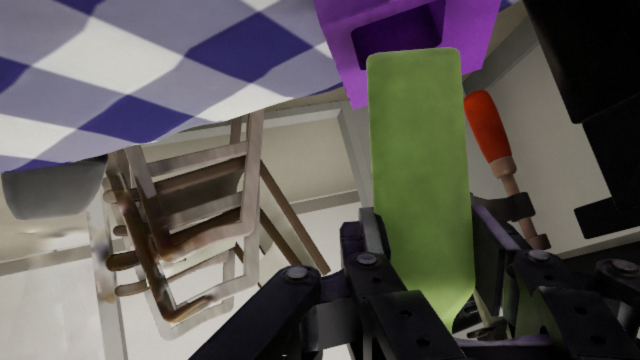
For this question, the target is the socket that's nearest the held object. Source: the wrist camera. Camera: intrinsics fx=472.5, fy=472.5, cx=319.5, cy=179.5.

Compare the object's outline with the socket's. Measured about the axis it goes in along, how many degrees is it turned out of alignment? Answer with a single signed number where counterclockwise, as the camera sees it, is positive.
-3.9 degrees

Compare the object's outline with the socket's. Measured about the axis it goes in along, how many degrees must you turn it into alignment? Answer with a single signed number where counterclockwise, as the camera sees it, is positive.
+3.9 degrees

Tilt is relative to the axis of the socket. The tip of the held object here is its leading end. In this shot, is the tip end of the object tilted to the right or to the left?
It's tilted to the right.

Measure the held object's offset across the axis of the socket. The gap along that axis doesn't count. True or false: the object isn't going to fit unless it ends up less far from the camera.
False

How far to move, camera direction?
1.8 mm away from the camera.

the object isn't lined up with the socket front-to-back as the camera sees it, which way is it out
forward, toward the camera

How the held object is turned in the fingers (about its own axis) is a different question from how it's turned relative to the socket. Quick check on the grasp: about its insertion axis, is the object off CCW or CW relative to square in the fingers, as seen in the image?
CCW

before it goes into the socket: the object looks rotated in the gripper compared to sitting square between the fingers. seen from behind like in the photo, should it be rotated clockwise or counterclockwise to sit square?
clockwise

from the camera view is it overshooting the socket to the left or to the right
to the right

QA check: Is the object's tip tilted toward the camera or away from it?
The tip is tilted 6.2° toward the camera.

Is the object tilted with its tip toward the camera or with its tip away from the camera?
It's tilted 6.2° with its tip toward the camera.
